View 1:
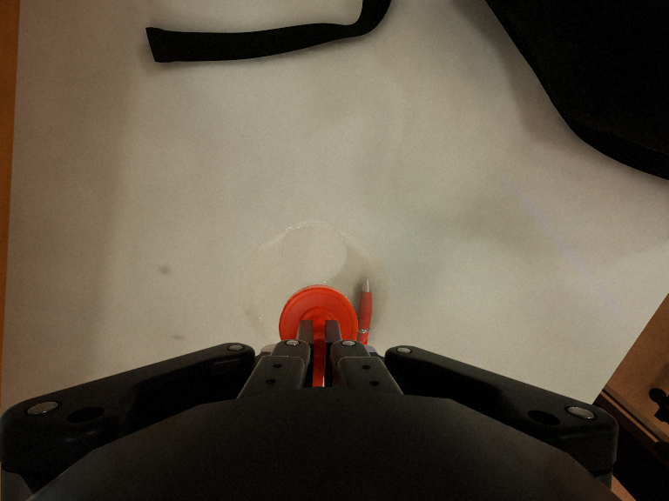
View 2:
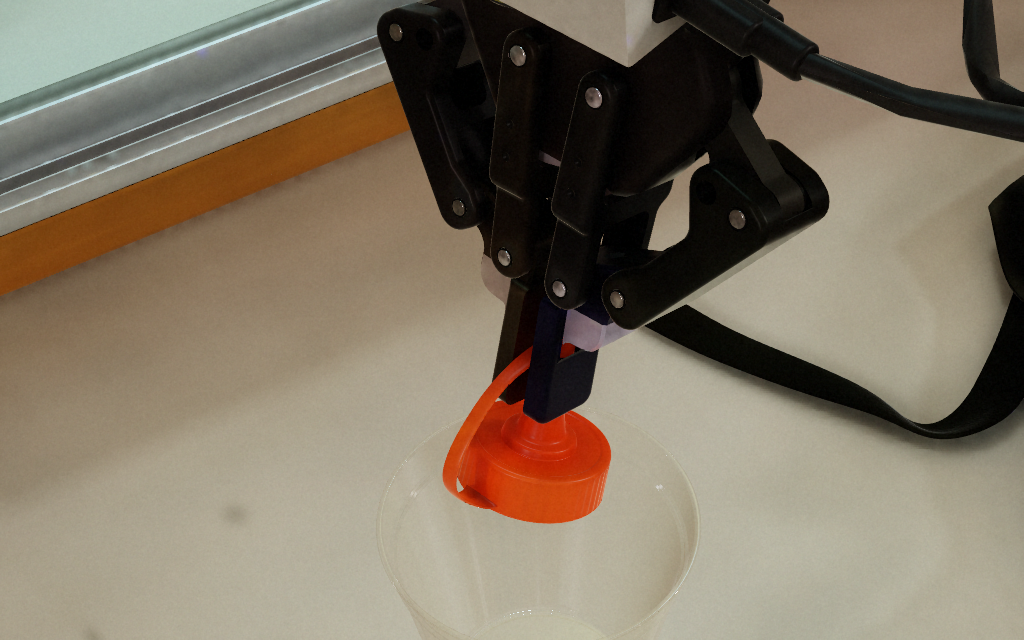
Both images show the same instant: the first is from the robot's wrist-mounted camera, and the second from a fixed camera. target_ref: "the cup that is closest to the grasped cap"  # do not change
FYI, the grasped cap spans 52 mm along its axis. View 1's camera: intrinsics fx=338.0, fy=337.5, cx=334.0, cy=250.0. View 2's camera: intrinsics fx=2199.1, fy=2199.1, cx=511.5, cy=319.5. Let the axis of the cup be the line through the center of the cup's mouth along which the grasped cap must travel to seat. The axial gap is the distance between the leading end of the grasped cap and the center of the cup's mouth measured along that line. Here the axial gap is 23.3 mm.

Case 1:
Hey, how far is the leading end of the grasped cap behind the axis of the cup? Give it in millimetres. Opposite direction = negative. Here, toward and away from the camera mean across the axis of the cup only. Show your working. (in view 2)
View 2: leading end at [527, 480], cup at [538, 520]
View 1: leading end at [318, 324], cup at [315, 296]
Let g be the gap along the axis, d the offset away from view 2's camera, and s the offset to the right in view 2
s ≈ -3.0 mm
In view 2 it looks 11.0 mm out along the axis: 0.63 g + 0.78 d = 11.0
In view 1 it looks 15.3 mm out along the axis: 0.44 g - 0.7 d - 0.56 s = 15.3
Solving: g = 23.4 mm, d = -4.8 mm
Final answer: -4.8

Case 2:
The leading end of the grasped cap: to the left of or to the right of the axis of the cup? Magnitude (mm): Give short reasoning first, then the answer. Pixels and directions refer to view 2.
Leading end at [527, 480], cup at [538, 520]
Gap along the axis ≈ 23.3 mm
Pushed straight in, it lands at [528, 533]
Its miss has a component of 10.5 px to the left
Scale that way ≈ 3.53 px/mm
Offset = 10.5 / 3.53 = 3.0 mm
Final answer: 3.0 mm left

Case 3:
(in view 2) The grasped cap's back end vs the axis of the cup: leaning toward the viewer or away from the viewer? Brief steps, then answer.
If it were straight, the grasped cap would be seen about 40° from end-on
It's seen about 56° from end-on
Its back end leans 56 - 40 = 16° away from the viewer, so its leading end points toward the viewer
Final answer: Away
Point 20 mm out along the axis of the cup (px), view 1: [316, 312]
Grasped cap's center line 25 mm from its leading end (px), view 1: [318, 334]
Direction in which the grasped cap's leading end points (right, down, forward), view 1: [-0.06, 0.01, 1.00]
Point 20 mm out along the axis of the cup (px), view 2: [537, 474]
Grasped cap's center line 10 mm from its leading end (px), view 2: [533, 450]
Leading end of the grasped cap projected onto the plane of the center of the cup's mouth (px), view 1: [317, 304]
